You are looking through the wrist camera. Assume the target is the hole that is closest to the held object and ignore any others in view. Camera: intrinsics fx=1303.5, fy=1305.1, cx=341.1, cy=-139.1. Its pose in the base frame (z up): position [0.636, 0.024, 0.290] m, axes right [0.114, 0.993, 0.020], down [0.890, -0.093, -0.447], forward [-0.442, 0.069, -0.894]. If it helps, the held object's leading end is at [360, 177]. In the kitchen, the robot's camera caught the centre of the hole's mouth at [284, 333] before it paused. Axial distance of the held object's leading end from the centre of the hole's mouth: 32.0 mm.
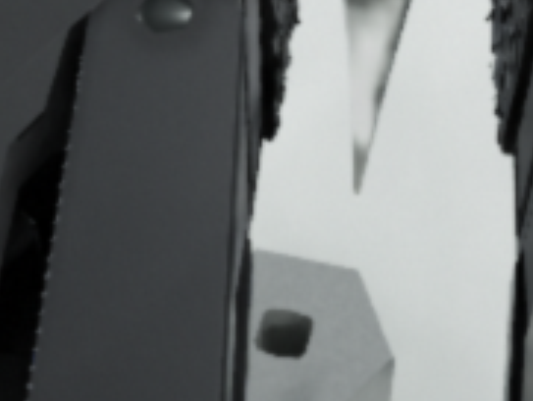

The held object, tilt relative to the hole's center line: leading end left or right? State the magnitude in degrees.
left, 1°
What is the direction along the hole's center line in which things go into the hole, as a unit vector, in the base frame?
[0.50, -0.09, -0.86]
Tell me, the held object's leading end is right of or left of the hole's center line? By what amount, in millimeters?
right, 10.1 mm
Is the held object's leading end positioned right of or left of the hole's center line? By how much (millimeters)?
right, 10.1 mm
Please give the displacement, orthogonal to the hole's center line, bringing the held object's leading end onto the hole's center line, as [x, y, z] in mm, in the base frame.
[0.3, -10.3, 1.2]
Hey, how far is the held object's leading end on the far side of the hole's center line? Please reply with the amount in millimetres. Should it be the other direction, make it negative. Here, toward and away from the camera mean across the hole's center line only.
2.3
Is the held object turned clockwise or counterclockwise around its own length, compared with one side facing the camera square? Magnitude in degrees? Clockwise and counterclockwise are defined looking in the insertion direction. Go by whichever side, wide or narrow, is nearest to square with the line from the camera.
clockwise, 7°
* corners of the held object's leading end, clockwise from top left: [360, 160], [369, 162], [360, 195], [352, 193]
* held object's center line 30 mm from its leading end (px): [376, 10]
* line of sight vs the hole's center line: 37°
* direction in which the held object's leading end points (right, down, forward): [-0.06, 0.85, 0.53]
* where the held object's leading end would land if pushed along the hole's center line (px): [350, 324]
